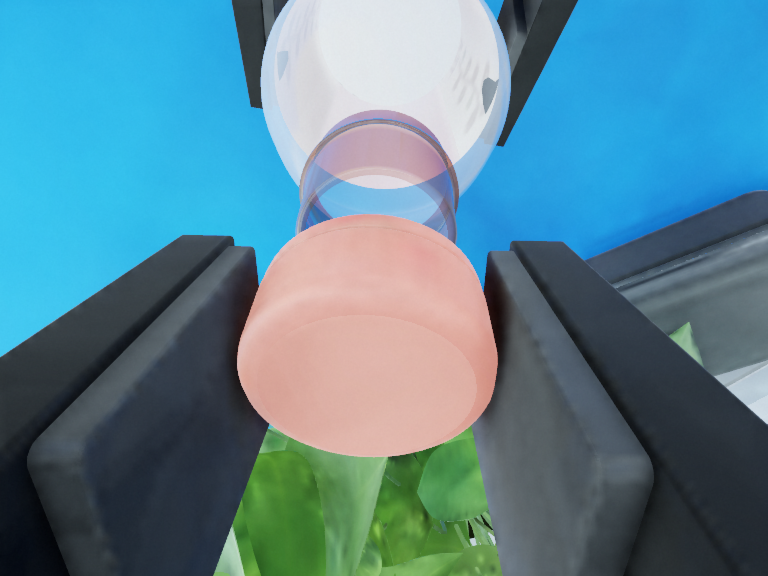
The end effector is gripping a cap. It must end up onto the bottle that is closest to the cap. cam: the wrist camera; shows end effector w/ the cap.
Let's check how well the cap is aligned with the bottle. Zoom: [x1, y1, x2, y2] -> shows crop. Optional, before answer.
[210, 140, 550, 480]
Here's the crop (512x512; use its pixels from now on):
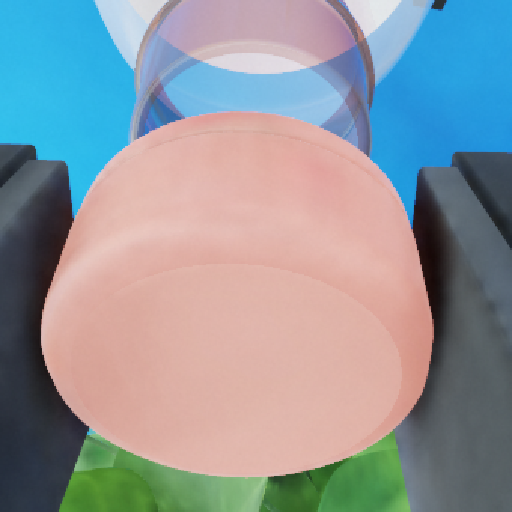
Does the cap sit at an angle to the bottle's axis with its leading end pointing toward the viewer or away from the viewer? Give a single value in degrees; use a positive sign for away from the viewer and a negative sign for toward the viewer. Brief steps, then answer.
If it were straight, the cap would be seen about 41° from end-on
It's seen about 42° from end-on
Its rear end leans 42 - 41 = 1° away from the viewer, so its leading end points toward the viewer
=> -1
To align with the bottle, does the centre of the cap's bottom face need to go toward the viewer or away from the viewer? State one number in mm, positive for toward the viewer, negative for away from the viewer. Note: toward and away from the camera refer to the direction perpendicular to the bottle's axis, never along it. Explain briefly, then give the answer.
Leading end at [244, 249], bottle at [250, 152]
Gap along the axis ≈ 13.4 mm
Pushed straight on, it lands at [250, 167]
Its miss has a component of 14.3 px away from the viewer
Scale that way ≈ 8.01 px/mm
Offset = 14.3 / 8.01 = 1.8 mm
=> +1.8
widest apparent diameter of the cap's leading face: 330 px
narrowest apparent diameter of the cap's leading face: 247 px
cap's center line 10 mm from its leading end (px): [239, 333]
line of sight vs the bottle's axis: 33°
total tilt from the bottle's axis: 1°
